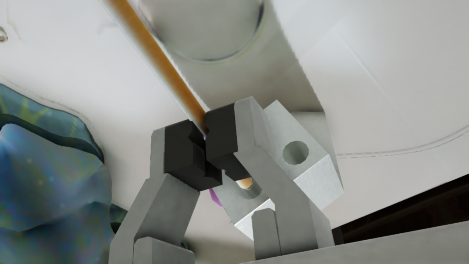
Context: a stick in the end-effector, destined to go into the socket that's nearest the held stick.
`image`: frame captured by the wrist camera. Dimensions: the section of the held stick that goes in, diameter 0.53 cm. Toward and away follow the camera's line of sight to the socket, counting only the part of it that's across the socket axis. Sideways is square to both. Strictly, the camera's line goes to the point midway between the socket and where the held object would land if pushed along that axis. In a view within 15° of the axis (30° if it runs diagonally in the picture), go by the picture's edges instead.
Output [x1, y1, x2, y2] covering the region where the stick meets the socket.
[190, 140, 290, 240]
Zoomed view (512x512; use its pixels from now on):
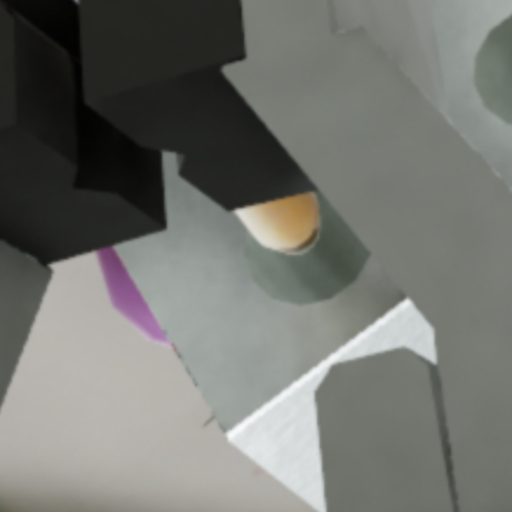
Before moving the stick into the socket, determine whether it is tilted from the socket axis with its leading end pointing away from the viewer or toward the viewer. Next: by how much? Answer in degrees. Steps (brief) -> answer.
If it were straight, the stick would be seen about 31° from end-on
It's seen about 42° from end-on
Its rear end leans 42 - 31 = 11° away from the viewer, so its leading end points toward the viewer
Answer: toward, 11 degrees
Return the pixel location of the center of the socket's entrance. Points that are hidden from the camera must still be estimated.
(308, 239)
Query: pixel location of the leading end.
(299, 235)
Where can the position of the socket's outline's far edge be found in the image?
(269, 195)
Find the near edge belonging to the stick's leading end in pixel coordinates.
(315, 253)
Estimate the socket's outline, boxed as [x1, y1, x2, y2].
[245, 176, 374, 304]
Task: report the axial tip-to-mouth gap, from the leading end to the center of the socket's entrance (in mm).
1.9 mm
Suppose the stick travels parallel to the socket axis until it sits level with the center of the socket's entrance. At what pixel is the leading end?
(308, 246)
